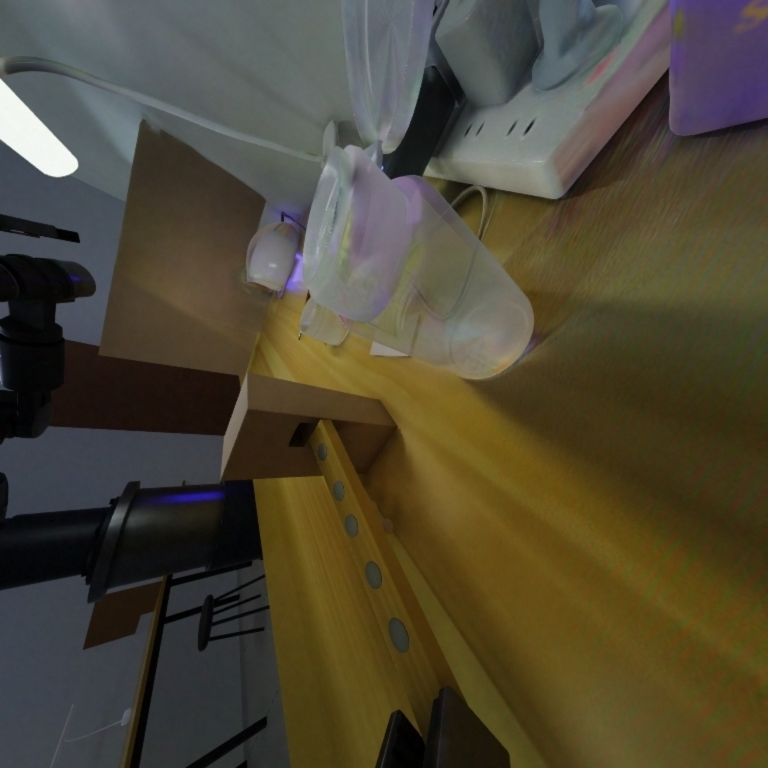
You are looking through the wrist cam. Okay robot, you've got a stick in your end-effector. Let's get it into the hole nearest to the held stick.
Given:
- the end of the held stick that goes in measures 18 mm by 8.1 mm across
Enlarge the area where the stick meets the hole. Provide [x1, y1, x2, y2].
[220, 390, 400, 570]
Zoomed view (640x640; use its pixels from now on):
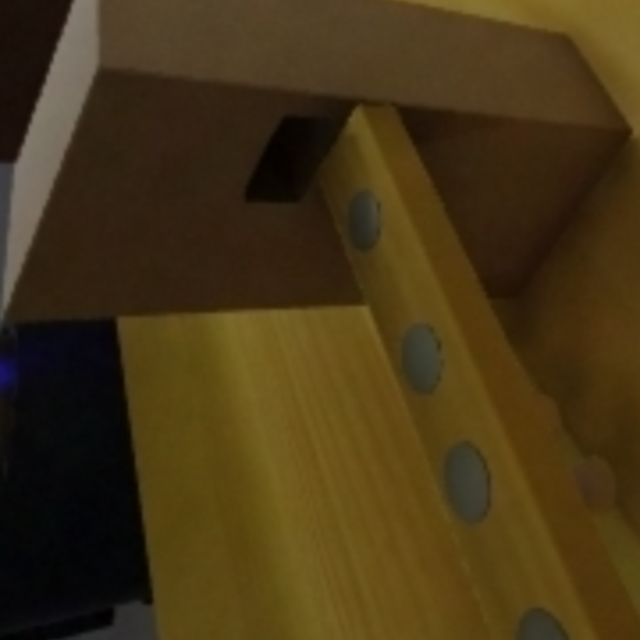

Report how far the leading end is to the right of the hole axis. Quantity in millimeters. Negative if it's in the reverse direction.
+11.4

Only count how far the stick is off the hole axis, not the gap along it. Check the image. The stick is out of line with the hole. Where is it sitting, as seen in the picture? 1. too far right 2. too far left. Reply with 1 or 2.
1

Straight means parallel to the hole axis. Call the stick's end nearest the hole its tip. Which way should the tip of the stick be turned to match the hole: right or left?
Right

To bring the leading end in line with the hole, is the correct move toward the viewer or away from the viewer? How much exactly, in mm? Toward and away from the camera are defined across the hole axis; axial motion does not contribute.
away, 3.7 mm

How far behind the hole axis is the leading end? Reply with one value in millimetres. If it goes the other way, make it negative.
-3.7

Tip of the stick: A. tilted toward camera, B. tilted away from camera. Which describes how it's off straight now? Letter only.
A

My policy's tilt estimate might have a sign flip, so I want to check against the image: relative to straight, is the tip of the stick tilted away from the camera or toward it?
The tip is tilted toward the camera.
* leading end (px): [354, 138]
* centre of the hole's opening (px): [291, 160]
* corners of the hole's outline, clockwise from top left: [282, 114], [343, 120], [299, 203], [239, 201]
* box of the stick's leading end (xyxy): [314, 102, 395, 172]
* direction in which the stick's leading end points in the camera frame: [-0.49, -0.64, 0.59]
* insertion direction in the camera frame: [-0.43, -0.56, 0.71]
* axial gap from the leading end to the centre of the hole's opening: 3.0 mm
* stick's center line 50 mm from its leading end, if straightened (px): [438, 395]
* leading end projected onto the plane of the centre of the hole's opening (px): [351, 127]
